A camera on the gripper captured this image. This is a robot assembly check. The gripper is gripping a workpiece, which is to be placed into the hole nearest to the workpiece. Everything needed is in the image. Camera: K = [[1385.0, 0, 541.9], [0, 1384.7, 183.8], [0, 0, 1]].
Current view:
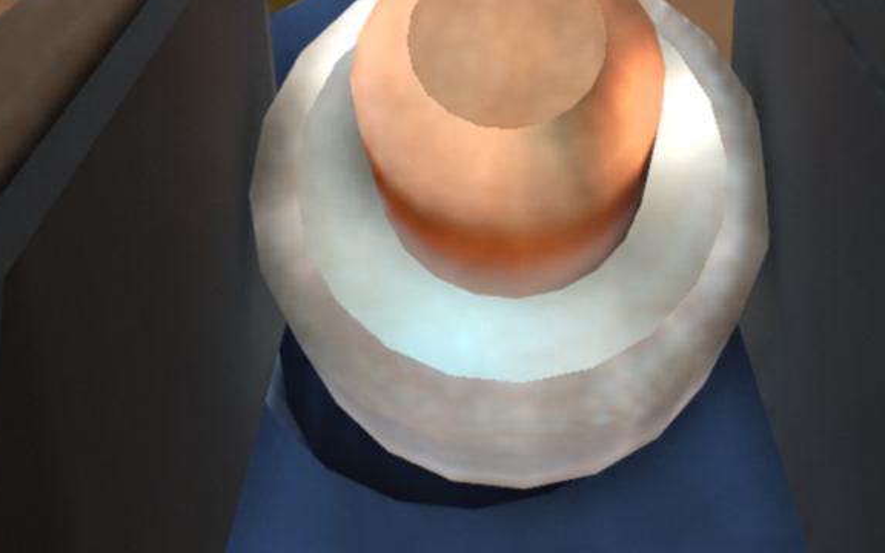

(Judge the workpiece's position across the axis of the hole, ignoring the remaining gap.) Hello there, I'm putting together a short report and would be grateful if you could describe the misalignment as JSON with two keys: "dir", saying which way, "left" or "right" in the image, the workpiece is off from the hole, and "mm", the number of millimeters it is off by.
{"dir": "right", "mm": 3.6}
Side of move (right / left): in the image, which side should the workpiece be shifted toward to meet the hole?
Left
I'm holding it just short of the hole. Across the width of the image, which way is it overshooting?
To the right.
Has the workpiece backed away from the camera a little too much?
No
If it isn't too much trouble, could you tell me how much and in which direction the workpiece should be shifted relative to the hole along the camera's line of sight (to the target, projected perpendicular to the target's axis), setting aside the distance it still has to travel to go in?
3.0 mm away from the camera
